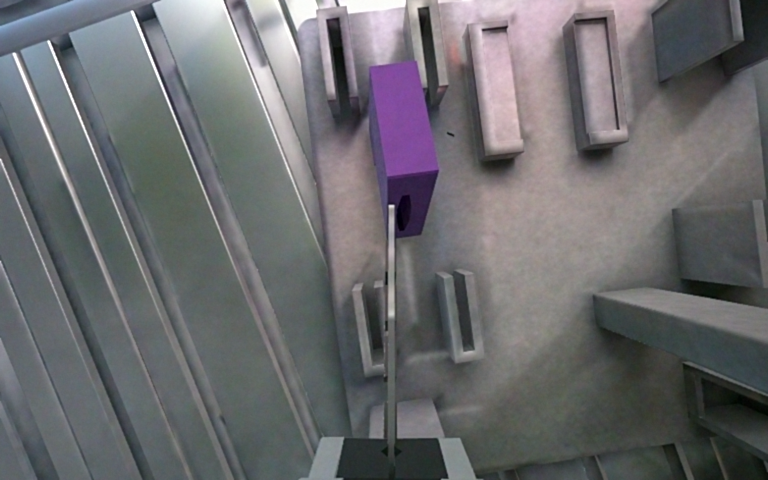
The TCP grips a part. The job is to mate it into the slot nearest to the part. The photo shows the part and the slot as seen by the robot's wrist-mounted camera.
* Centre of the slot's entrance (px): (403, 215)
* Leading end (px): (390, 232)
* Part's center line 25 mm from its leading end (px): (390, 309)
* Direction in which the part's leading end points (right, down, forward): [0.01, -0.89, 0.45]
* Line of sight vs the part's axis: 62 degrees
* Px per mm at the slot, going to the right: 3.0
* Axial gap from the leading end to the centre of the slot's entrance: 7 mm
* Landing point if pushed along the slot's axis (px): (387, 211)
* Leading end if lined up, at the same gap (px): (406, 235)

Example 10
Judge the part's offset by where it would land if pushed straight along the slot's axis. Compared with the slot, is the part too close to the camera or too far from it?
Too close

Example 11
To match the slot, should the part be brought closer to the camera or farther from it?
Farther

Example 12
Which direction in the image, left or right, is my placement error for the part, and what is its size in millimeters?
Left, 5 mm

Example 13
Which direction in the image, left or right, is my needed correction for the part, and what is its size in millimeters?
Right, 5 mm

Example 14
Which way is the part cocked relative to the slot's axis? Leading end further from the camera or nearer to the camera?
Further

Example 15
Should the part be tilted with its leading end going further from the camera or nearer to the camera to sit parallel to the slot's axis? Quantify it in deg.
11 degrees nearer

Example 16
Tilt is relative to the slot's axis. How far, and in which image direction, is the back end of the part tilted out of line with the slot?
8° to the left

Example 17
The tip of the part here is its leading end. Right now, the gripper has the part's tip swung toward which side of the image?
Right
